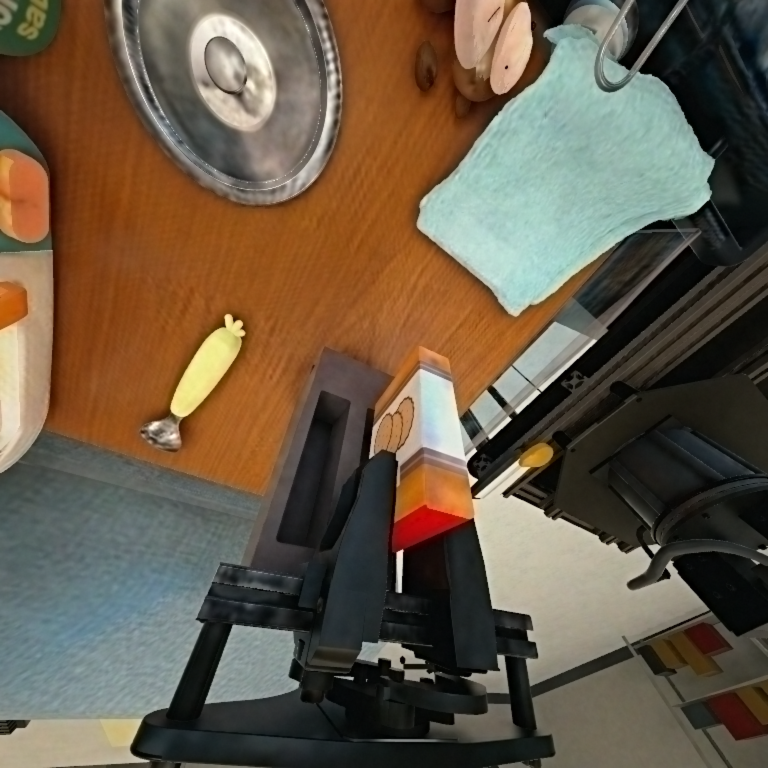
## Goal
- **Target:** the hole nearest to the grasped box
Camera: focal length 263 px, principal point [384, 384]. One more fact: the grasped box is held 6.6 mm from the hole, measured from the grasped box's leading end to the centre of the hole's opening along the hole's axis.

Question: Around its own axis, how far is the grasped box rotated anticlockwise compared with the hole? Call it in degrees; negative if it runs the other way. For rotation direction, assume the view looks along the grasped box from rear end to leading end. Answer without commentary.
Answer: -1
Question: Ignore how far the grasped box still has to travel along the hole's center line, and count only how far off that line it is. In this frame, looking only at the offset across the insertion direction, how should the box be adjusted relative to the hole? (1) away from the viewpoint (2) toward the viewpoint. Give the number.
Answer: 2
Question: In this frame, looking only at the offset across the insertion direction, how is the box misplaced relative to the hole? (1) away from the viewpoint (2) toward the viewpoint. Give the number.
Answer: 1
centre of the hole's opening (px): [375, 471]
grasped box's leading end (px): [384, 465]
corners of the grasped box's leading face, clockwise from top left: [375, 403], [401, 413], [397, 553], [357, 545]
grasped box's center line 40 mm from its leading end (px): [429, 421]
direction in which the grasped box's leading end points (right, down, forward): [-0.43, 0.62, 0.65]
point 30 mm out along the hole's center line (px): [408, 447]
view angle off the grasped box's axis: 36°
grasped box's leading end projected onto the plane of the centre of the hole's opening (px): [377, 469]
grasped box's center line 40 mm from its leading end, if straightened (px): [434, 427]
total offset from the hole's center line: 1.9 mm
